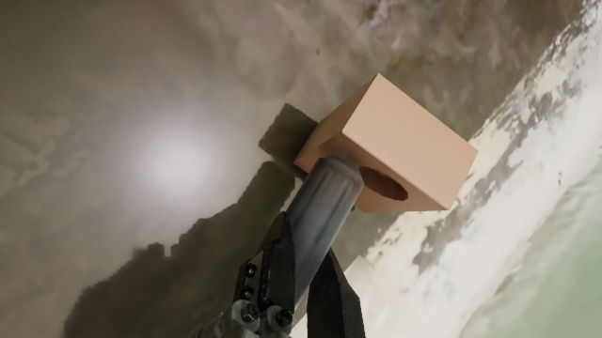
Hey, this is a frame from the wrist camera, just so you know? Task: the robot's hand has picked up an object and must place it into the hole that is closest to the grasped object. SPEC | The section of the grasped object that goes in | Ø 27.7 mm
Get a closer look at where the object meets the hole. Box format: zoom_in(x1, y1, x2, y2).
zoom_in(220, 80, 420, 280)
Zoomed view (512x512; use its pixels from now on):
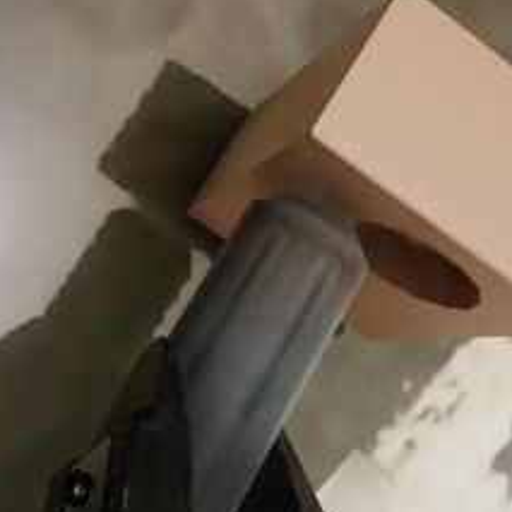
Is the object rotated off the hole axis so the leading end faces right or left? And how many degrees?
0 degrees
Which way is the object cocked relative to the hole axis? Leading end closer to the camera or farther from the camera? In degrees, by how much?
0 degrees
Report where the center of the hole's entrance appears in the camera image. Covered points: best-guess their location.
(407, 265)
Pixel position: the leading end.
(317, 221)
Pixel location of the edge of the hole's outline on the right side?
(478, 306)
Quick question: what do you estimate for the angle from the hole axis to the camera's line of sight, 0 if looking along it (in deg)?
71 degrees
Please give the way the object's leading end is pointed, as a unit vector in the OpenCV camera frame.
[0.52, -0.81, 0.26]
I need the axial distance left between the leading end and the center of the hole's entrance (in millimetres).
2.6 mm
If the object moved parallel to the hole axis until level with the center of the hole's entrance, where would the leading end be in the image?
(323, 211)
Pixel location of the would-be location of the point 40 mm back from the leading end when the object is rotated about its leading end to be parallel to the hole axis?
(214, 391)
